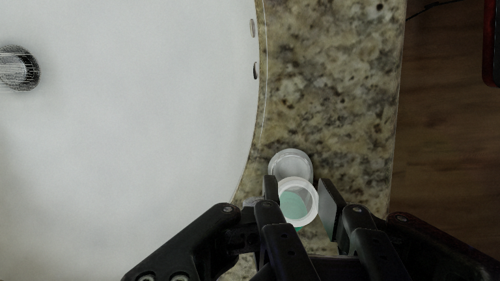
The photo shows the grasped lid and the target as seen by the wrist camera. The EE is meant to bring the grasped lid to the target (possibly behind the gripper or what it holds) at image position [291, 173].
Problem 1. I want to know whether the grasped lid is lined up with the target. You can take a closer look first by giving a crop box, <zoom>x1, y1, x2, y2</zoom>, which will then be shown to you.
<zoom>230, 130, 340, 240</zoom>
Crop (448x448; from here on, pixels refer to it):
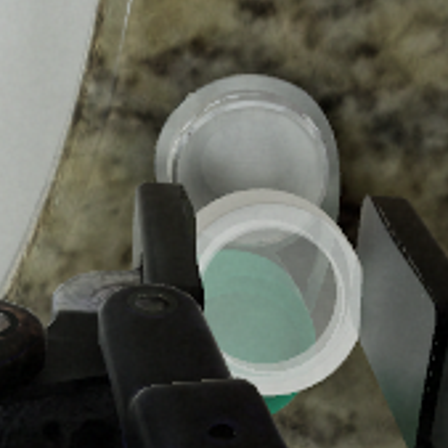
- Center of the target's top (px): (250, 175)
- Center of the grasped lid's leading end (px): (260, 286)
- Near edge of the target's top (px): (226, 104)
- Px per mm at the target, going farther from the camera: 5.4
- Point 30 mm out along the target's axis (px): (280, 259)
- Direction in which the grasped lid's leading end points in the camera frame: [0.00, -0.01, 1.00]
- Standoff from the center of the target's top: 12 mm
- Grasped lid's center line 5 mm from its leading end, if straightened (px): (265, 302)
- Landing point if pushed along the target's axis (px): (250, 252)
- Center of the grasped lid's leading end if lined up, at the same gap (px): (261, 205)
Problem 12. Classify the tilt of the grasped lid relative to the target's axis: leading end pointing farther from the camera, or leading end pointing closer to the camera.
Farther
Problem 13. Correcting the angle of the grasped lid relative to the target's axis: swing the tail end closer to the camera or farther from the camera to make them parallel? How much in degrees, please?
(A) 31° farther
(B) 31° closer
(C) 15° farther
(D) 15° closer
C
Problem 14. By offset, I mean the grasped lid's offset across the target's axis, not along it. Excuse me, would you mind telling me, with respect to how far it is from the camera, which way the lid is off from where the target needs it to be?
Too far from the camera
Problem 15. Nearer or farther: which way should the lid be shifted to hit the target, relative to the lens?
Nearer
